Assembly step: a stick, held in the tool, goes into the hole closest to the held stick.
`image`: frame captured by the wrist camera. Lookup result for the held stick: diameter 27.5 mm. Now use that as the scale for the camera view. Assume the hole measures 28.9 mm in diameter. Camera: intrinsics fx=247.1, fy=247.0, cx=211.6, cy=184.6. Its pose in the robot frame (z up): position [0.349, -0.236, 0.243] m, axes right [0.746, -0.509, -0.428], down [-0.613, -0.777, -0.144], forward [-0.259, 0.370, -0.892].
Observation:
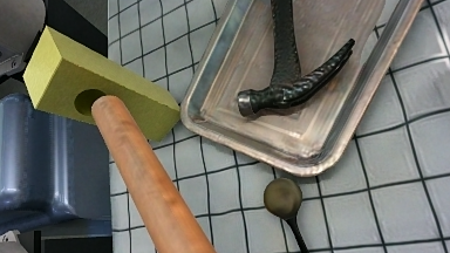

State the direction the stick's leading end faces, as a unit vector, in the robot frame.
[-0.09, 0.99, -0.14]
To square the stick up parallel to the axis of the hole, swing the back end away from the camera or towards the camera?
Away
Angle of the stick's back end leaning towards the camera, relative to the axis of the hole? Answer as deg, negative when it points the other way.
9
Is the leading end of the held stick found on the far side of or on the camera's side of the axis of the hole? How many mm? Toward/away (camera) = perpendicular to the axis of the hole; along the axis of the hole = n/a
Camera's side, 4.4 mm
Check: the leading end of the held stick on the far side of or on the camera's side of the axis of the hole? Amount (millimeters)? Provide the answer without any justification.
Camera's side, 4.4 mm
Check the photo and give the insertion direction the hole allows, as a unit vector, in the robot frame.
[0.00, 1.00, 0.00]
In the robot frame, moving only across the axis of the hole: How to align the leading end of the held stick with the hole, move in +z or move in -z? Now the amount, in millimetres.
+z, 1.2 mm
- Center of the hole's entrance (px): (92, 103)
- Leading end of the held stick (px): (108, 109)
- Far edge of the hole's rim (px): (98, 114)
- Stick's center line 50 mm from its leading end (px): (128, 146)
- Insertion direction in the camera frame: [-0.51, -0.78, 0.37]
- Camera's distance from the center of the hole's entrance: 25.3 cm
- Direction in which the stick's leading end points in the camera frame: [-0.51, -0.69, 0.51]
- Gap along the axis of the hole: 19.0 mm
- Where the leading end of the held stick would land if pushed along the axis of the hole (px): (100, 95)
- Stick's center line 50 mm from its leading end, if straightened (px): (131, 152)
